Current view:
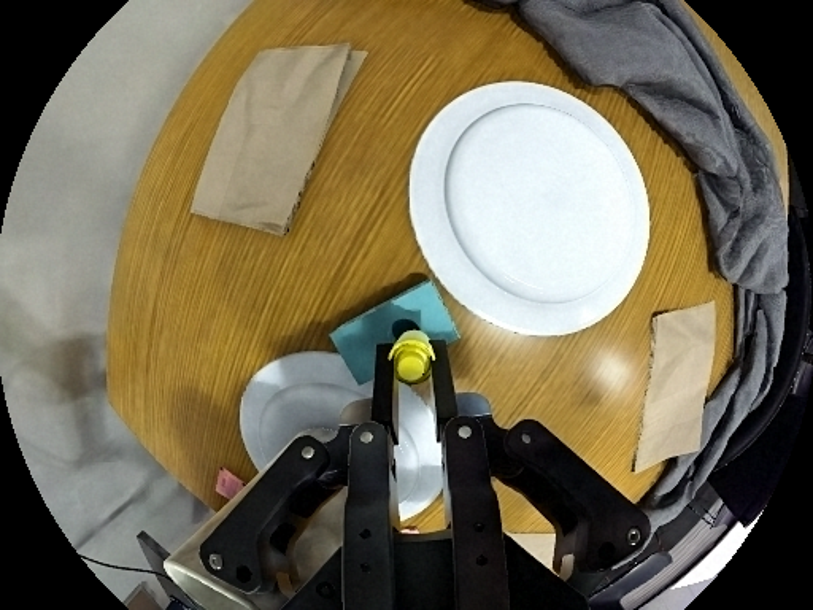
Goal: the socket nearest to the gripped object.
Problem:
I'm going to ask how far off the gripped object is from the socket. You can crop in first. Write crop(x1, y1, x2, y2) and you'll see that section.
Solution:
crop(370, 250, 530, 410)
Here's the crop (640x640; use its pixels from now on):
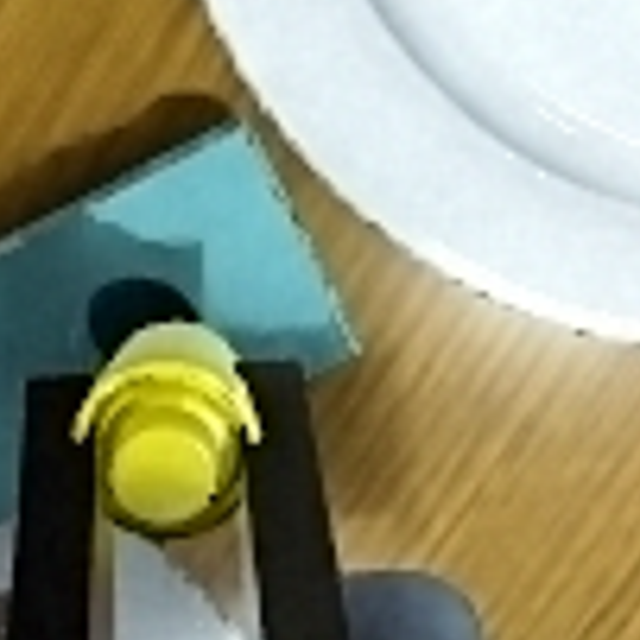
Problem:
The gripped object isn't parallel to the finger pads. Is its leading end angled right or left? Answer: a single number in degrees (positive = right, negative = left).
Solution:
4
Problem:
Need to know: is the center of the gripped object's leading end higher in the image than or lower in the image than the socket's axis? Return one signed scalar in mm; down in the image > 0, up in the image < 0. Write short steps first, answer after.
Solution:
Leading end at (176, 386), socket at (138, 343)
Gap along the axis ≈ 28.4 mm
Pushed straight in, it lands at (188, 327)
Its miss has a component of 17.2 px up in the image
Scale that way ≈ 7.04 px/mm
Offset = 17.2 / 7.04 = 2.4 mm
Answer: -2.4
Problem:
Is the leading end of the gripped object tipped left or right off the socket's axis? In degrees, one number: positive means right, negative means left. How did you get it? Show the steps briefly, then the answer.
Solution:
Leading end at (176, 386)
20 mm back along its center line: (167, 449)
If it were straight, that would be at (163, 445)
The difference has a component of 3.2 px right
At about 10.41 px/mm, that's 3.2 / 10.41 = 0.3 mm
Its tail end leans asin(0.3 / 20) = 1° that way, so its leading end points left
Answer: -1
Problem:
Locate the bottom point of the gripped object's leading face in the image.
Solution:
(176, 450)
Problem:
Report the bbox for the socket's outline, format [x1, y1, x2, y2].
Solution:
[71, 277, 206, 408]
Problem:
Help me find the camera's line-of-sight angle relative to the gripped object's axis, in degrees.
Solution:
18 degrees
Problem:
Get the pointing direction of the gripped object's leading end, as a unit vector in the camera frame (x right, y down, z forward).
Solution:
[0.07, -0.16, 0.98]
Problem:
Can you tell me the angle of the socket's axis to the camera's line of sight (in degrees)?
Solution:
15 degrees
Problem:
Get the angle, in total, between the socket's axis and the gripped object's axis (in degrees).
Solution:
1 degree
